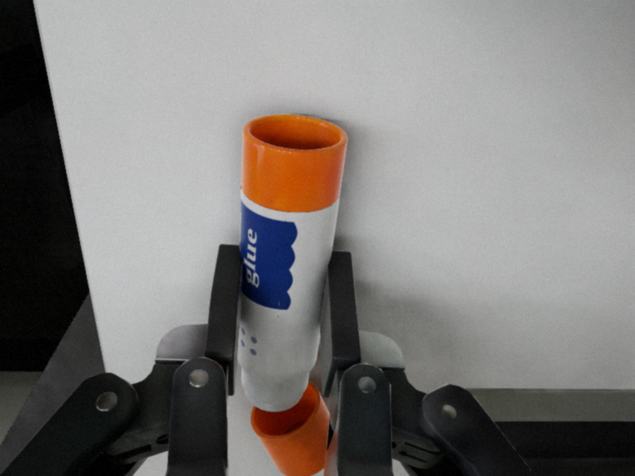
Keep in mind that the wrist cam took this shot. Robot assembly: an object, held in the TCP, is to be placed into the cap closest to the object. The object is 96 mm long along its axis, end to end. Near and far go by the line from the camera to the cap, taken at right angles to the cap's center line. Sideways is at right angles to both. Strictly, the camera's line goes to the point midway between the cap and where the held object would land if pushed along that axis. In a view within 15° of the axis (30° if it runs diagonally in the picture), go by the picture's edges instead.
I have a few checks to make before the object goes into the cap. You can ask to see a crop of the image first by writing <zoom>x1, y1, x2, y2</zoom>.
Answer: <zoom>40, 116, 400, 476</zoom>
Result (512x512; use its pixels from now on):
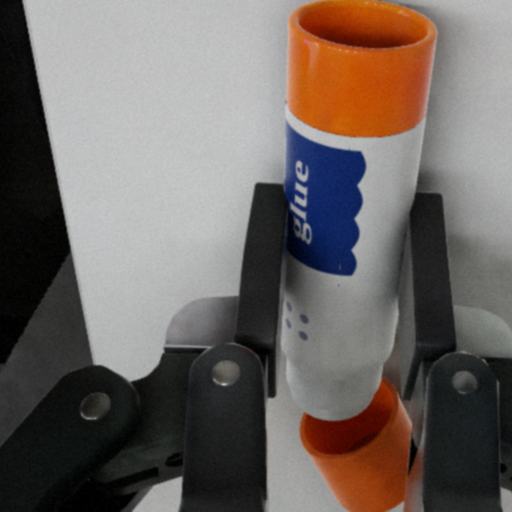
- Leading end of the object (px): (333, 386)
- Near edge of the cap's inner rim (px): (365, 445)
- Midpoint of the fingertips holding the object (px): (346, 219)
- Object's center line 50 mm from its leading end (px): (346, 225)
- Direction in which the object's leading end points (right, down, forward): [-0.10, 0.84, 0.53]
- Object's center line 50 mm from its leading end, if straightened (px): (249, 231)
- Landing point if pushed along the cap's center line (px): (348, 414)
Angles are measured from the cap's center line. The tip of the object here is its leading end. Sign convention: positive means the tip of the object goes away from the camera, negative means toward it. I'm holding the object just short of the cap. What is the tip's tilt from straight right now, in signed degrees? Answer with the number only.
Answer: 12
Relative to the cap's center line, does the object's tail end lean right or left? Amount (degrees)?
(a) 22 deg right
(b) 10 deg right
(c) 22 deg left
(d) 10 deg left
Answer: a
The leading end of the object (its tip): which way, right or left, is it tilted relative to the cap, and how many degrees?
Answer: Left, 22°
